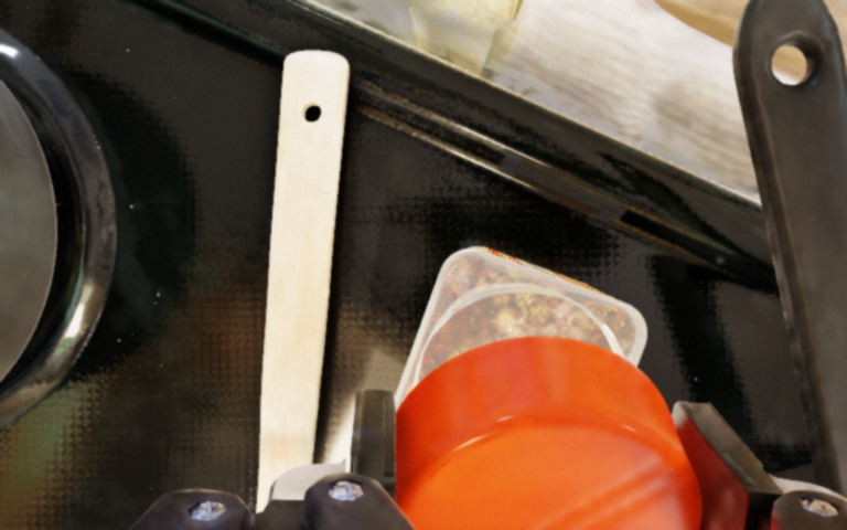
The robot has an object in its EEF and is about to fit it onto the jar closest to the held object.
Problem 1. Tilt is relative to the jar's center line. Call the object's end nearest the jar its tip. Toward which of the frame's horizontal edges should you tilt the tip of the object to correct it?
Toward the bottom edge
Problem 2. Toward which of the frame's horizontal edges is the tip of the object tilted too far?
Toward the top edge
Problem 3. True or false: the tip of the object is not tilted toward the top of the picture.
False
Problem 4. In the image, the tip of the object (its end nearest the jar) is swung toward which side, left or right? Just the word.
left
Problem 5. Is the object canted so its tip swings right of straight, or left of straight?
Left
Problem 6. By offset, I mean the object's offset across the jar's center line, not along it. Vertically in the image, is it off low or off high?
Low
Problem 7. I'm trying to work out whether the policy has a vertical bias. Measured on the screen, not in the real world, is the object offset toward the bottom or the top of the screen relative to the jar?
Bottom
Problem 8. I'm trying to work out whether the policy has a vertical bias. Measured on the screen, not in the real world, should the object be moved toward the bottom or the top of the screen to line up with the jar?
Top
